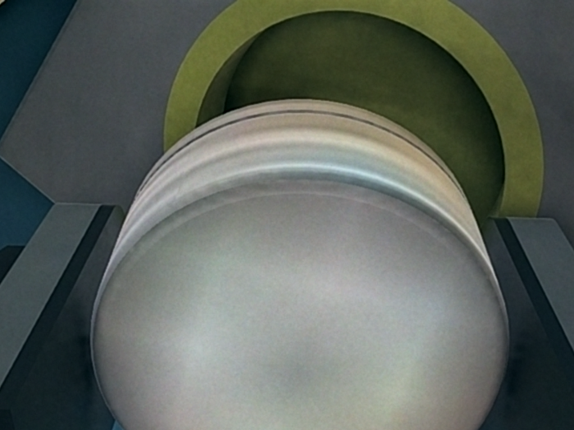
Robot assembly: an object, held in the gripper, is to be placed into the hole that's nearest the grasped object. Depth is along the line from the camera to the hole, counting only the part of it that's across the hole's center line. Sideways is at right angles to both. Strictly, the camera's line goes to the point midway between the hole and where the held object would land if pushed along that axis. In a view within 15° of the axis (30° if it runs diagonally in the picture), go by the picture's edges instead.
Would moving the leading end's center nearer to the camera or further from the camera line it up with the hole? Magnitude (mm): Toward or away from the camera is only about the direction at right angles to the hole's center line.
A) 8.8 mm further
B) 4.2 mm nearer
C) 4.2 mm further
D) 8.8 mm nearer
B
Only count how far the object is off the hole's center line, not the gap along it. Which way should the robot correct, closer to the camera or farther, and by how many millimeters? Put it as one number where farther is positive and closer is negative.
-4.2 mm
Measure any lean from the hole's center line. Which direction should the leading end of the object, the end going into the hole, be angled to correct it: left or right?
right
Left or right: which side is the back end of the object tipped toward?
Right
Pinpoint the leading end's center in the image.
(299, 271)
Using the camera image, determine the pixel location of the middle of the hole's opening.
(340, 177)
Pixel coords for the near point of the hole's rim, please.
(424, 34)
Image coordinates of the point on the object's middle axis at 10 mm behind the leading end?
(298, 320)
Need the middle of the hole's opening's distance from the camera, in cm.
10.3 cm
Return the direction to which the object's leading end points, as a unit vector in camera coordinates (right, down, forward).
[0.03, -0.55, 0.83]
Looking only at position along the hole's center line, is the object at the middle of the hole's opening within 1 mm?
No
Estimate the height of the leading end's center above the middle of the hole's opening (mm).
18.2
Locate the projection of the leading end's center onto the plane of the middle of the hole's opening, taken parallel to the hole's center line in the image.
(336, 207)
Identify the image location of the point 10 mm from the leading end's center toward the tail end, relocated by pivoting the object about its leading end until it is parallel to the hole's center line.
(272, 316)
